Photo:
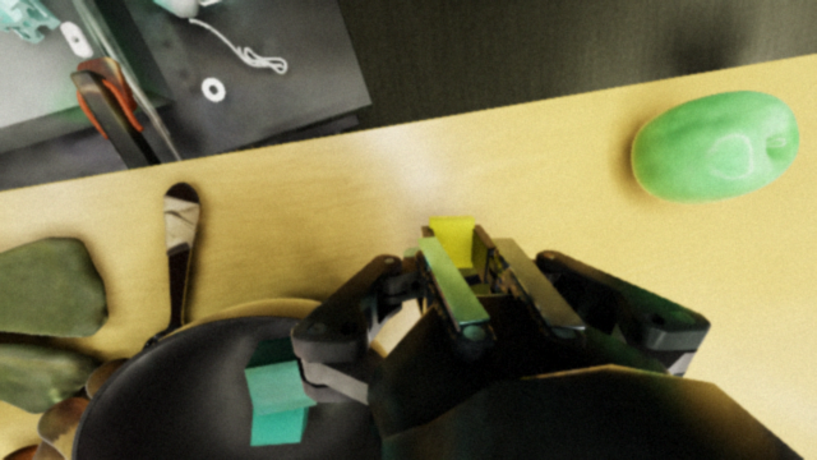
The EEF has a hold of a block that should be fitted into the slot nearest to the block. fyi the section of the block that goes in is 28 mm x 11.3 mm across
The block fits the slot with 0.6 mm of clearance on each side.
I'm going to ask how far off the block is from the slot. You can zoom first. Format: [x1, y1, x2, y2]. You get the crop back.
[380, 150, 560, 330]
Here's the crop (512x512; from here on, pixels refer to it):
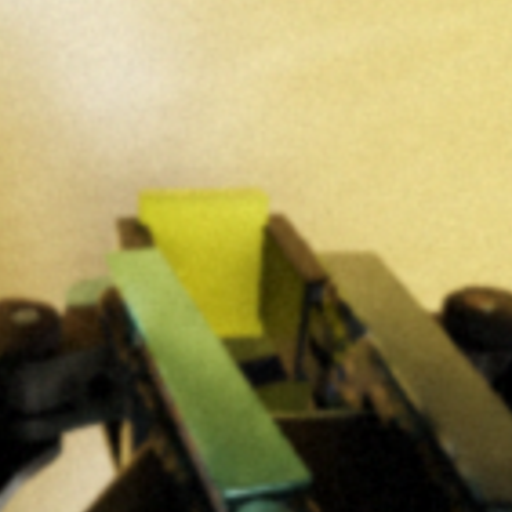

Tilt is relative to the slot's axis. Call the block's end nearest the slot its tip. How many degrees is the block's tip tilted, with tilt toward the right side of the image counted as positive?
-9°

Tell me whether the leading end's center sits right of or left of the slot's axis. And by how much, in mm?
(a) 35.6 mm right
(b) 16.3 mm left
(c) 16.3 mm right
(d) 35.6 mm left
b

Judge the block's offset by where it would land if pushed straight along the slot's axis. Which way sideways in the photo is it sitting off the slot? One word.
left

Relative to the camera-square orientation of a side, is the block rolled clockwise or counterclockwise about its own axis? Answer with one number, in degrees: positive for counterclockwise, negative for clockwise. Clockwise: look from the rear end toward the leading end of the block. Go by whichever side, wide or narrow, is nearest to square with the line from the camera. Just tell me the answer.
6

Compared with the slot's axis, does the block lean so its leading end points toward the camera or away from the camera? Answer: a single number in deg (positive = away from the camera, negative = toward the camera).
-5

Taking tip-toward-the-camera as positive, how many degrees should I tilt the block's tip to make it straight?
-5 degrees

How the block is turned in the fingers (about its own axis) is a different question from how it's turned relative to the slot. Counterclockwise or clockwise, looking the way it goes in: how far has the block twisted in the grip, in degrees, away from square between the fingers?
clockwise, 5 degrees

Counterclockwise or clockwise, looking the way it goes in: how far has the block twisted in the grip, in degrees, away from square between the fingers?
clockwise, 5 degrees

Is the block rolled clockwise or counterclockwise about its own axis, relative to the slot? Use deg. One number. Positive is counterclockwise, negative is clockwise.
-11

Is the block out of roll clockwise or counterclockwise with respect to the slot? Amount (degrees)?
clockwise, 11°

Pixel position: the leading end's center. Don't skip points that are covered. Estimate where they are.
(197, 329)

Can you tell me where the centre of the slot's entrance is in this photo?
(273, 368)

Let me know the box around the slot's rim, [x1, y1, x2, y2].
[207, 345, 344, 393]

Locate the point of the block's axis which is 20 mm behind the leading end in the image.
(199, 246)

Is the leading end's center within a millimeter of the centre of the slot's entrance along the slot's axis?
no

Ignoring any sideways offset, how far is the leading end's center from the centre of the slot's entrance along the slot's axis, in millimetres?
13.5 mm

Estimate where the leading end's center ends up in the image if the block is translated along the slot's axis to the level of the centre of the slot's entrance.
(205, 381)

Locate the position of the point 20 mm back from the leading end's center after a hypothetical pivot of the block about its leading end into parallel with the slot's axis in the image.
(185, 248)
